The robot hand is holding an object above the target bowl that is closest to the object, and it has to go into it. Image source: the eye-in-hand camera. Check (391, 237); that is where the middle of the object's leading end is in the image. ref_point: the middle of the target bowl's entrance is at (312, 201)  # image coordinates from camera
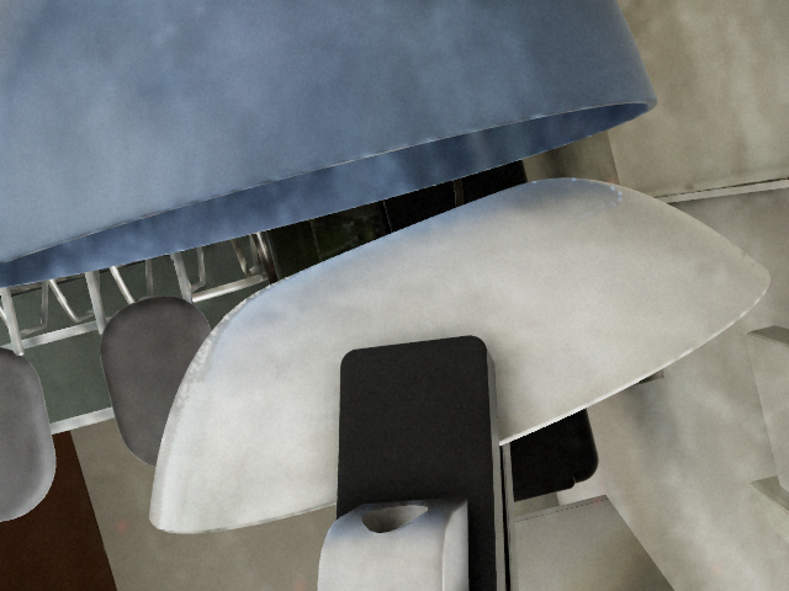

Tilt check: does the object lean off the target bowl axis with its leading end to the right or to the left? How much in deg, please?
left, 7.2 degrees

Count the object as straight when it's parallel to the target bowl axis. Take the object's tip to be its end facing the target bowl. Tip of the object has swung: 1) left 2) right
1

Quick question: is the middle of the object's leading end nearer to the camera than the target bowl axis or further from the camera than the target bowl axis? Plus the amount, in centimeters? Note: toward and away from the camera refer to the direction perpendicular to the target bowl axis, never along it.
Unclear from this view: probably between 3.90 cm nearer and 2.00 cm nearer. A closer look or another angle would help.

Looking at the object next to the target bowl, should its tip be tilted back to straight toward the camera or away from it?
Its tip should be tilted back toward the camera.

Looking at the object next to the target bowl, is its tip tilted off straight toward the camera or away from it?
Its tip is tilted off away from the camera.

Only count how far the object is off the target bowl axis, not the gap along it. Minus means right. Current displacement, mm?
-15.7 mm

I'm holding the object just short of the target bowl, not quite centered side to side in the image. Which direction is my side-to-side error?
Rightward.
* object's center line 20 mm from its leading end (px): (425, 321)
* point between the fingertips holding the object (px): (426, 366)
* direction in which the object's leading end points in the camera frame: [-0.37, -0.93, -0.04]
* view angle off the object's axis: 88.6 degrees
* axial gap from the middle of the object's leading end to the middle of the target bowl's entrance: 1.34 cm
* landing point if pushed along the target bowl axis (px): (376, 177)
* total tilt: 7.5 degrees
